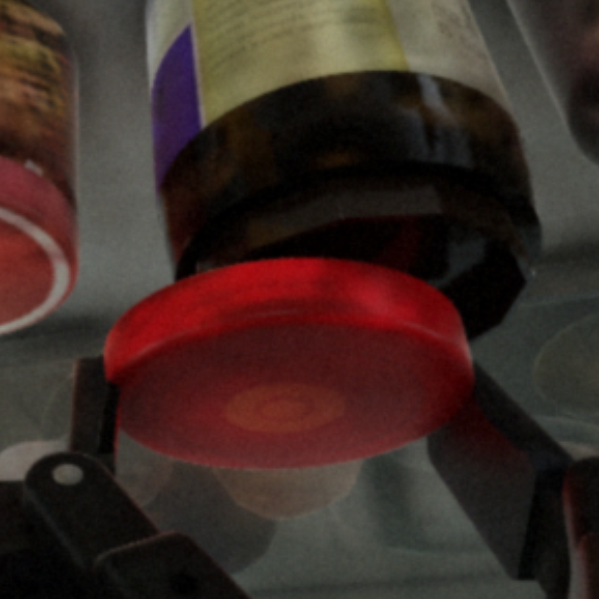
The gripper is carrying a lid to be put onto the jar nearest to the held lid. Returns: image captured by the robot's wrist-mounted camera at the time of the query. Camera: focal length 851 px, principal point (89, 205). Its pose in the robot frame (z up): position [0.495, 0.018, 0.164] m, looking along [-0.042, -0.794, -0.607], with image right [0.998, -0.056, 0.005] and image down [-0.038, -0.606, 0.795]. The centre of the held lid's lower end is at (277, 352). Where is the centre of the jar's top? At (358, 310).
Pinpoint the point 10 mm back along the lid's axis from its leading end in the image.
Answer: (283, 403)

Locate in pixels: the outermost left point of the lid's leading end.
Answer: (110, 372)

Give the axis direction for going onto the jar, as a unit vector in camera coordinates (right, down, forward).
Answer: [0.00, -0.79, 0.61]

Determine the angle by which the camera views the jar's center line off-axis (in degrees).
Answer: 61

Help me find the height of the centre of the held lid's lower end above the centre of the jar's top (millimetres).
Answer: 2.6

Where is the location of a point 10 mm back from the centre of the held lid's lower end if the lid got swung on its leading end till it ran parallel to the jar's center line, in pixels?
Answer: (285, 403)

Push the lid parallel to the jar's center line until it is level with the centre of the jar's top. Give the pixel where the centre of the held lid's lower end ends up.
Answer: (275, 340)

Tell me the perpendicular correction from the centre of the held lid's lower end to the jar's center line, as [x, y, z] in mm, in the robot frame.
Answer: [13.3, 10.2, 0.0]

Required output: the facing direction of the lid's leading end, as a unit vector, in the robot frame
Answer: [0.03, 0.00, -1.00]

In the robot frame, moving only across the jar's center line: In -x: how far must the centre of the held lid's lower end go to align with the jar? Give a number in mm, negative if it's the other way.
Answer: -13.3

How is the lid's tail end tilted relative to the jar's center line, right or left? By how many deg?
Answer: 1° left

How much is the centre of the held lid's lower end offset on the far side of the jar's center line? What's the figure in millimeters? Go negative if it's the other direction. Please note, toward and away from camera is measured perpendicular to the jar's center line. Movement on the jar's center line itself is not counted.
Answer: 6.7
